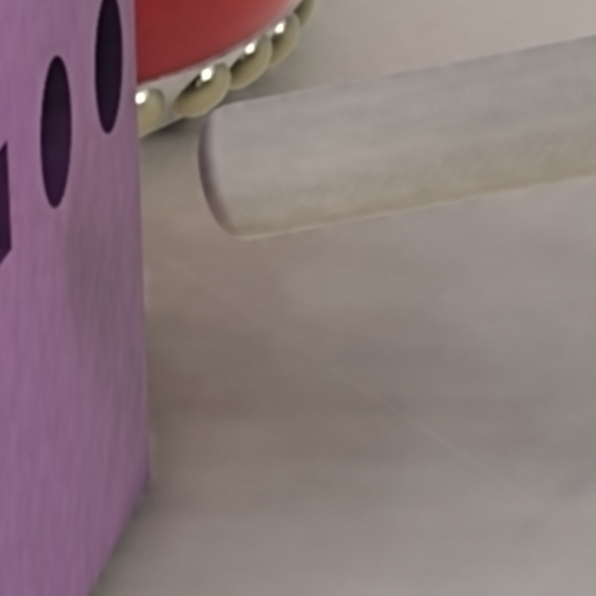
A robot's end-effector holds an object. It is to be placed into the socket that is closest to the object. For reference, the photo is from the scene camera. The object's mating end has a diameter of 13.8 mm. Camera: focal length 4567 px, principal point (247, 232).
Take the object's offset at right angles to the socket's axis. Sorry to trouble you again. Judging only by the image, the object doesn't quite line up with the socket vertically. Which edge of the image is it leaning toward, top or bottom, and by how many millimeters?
Bottom, 4 mm
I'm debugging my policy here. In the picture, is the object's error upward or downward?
Downward
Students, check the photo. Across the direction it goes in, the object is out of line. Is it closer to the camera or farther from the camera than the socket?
Closer
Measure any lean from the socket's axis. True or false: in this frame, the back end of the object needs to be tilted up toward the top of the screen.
False
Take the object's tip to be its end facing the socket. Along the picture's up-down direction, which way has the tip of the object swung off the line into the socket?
Downward
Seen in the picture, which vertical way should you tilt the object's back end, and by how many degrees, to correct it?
Down, 11°
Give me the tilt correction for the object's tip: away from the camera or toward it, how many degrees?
Toward the camera, 6°
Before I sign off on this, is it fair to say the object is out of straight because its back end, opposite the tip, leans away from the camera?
No
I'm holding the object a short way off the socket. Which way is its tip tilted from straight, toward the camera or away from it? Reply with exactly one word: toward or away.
away
